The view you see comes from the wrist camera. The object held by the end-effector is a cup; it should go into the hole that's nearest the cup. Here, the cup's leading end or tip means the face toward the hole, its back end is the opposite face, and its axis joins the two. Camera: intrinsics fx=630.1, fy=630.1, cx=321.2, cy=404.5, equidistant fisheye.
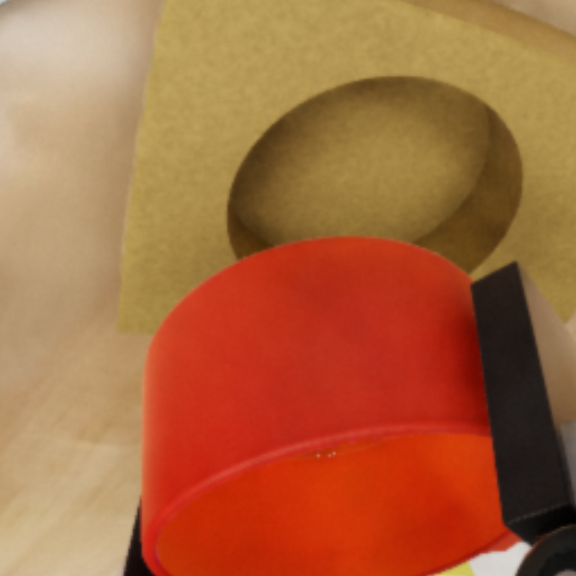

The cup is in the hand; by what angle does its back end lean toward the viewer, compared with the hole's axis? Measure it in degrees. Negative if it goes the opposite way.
0.0
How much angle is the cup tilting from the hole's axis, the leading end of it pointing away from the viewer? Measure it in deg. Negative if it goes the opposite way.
0.0
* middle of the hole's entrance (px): (381, 212)
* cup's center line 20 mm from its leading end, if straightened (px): (342, 461)
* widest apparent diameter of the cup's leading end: 341 px
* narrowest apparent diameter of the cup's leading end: 214 px
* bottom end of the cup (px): (320, 362)
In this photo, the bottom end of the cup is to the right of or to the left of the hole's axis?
left
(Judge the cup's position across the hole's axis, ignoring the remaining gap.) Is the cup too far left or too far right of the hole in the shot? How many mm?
Left, 19.3 mm
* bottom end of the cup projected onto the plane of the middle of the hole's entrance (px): (292, 241)
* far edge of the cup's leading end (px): (353, 441)
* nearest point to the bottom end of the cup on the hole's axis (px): (426, 329)
